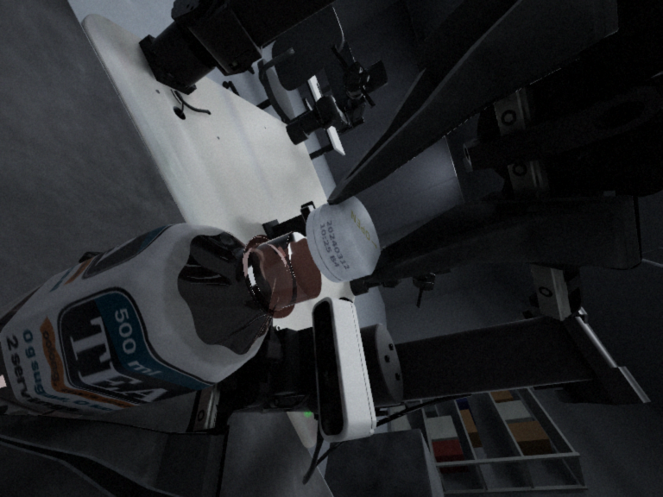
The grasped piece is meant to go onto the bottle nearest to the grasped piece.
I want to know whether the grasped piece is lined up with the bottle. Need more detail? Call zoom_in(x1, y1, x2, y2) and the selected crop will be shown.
zoom_in(260, 170, 410, 320)
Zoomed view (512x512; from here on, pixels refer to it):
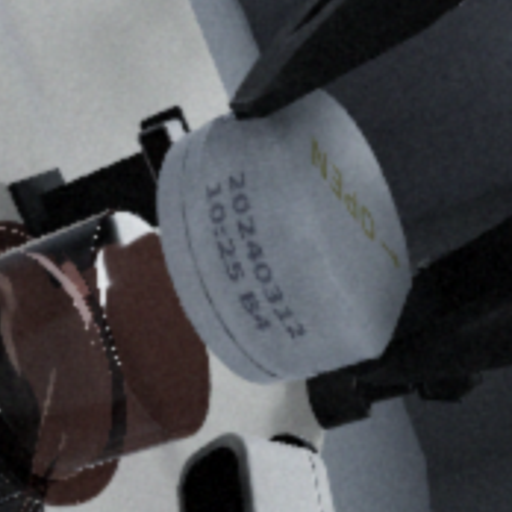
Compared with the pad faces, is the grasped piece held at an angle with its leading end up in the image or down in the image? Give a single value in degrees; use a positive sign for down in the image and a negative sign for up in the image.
1
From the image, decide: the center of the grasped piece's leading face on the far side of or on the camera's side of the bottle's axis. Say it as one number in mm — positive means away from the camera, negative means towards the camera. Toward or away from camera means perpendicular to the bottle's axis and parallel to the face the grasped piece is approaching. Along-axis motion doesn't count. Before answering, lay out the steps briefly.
Leading end at (238, 256), bottle at (159, 320)
Gap along the axis ≈ 7.0 mm
Pushed straight on, it lands at (184, 276)
Its miss has a component of 37.6 px away from the camera
Scale that way ≈ 3.31 px/mm
Offset = 37.6 / 3.31 = 11.4 mm
Answer: 11.4
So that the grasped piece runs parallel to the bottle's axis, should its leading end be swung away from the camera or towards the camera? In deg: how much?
12° towards
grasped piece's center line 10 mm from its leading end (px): (315, 229)
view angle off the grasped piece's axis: 62°
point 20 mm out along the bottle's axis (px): (343, 255)
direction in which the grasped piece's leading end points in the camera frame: [-0.84, 0.29, 0.47]
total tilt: 12°
